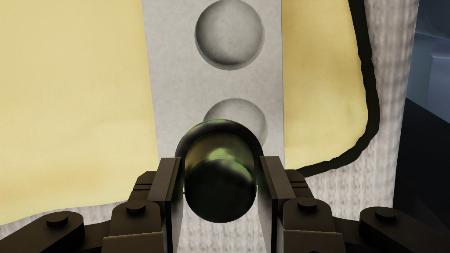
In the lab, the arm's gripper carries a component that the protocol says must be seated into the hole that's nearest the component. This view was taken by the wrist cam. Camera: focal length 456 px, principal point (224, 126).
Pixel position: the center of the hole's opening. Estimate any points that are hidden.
(234, 130)
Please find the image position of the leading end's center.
(219, 161)
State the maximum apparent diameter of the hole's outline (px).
66
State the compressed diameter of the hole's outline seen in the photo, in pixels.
63
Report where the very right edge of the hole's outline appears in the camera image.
(267, 128)
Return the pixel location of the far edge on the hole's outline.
(236, 161)
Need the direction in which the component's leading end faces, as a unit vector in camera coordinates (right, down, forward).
[-0.03, -0.27, 0.96]
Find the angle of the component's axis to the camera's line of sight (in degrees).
20
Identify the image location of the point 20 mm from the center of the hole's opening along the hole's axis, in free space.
(236, 142)
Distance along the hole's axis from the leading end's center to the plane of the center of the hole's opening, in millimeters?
75.6 mm
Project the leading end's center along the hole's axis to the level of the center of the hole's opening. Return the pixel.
(218, 109)
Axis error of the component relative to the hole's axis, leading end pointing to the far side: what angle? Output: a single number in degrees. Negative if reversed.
1
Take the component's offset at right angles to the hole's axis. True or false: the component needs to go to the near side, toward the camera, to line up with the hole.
False
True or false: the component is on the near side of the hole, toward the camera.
True
